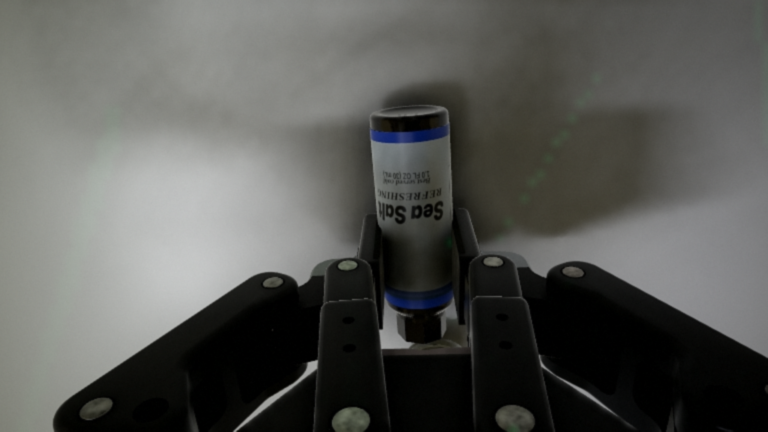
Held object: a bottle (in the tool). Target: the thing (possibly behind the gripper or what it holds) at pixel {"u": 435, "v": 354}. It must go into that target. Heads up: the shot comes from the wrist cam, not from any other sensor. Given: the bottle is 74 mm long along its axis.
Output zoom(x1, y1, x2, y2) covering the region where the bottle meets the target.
zoom(300, 190, 540, 430)
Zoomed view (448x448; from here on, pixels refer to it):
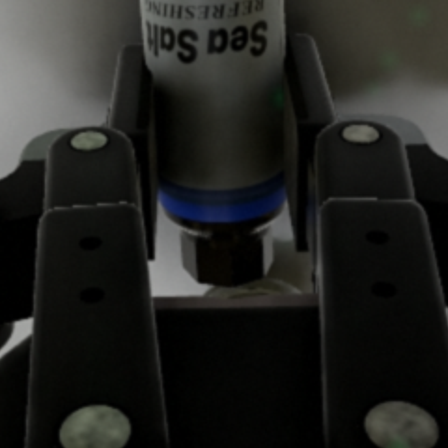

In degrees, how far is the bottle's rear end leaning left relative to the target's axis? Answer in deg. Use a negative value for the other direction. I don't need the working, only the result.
0

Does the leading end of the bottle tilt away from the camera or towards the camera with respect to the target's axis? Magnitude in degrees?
0°

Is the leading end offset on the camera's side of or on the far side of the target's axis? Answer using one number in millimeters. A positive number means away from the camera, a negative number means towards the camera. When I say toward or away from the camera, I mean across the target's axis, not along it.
1.8

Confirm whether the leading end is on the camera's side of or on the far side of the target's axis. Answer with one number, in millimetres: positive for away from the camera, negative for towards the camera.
1.8

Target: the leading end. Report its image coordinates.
(227, 262)

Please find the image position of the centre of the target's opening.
(252, 306)

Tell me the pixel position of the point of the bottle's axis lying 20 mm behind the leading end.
(221, 163)

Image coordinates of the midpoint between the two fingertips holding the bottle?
(216, 87)

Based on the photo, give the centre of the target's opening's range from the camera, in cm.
18.9 cm

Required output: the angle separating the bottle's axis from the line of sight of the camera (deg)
58

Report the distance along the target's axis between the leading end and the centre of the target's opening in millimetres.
8.2 mm

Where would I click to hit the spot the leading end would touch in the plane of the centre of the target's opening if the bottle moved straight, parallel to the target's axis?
(229, 301)

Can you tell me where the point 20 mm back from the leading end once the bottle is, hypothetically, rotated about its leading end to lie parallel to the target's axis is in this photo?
(222, 163)

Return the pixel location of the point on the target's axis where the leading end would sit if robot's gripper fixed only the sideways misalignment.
(250, 267)

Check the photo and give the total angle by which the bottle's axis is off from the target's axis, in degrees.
0
